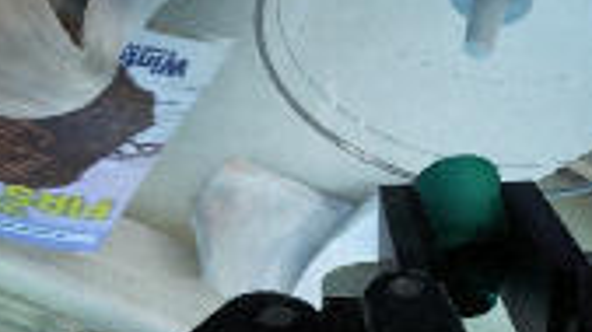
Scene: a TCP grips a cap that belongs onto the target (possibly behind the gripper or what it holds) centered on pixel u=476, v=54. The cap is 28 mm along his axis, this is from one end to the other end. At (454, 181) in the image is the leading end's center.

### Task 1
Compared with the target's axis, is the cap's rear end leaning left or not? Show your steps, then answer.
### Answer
Leading end at (454, 181)
20 mm back along its center line: (465, 268)
If it were straight, that would be at (434, 272)
The difference has a component of 29.1 px right
At about 5.56 px/mm, that's 29.1 / 5.56 = 5.2 mm
Its rear end leans asin(5.2 / 20) = 15° that way, so its leading end points left
Answer: no
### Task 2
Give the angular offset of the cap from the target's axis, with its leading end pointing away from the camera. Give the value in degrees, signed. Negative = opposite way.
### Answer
8
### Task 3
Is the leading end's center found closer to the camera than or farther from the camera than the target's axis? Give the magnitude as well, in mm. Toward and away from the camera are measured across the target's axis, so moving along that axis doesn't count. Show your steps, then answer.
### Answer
Leading end at (454, 181), target at (476, 54)
Gap along the axis ≈ 25.0 mm
Pushed straight on, it lands at (477, 82)
Its miss has a component of 27.1 px farther from the camera
Scale that way ≈ 3.12 px/mm
Offset = 27.1 / 3.12 = 8.7 mm
Answer: farther, 8.7 mm
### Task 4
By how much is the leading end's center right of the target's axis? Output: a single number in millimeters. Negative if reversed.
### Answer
1.4
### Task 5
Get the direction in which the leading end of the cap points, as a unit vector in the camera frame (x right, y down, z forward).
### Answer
[-0.01, -0.78, 0.62]
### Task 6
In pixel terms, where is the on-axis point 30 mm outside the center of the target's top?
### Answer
(448, 178)
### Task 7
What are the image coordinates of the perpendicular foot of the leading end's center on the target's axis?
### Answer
(453, 156)
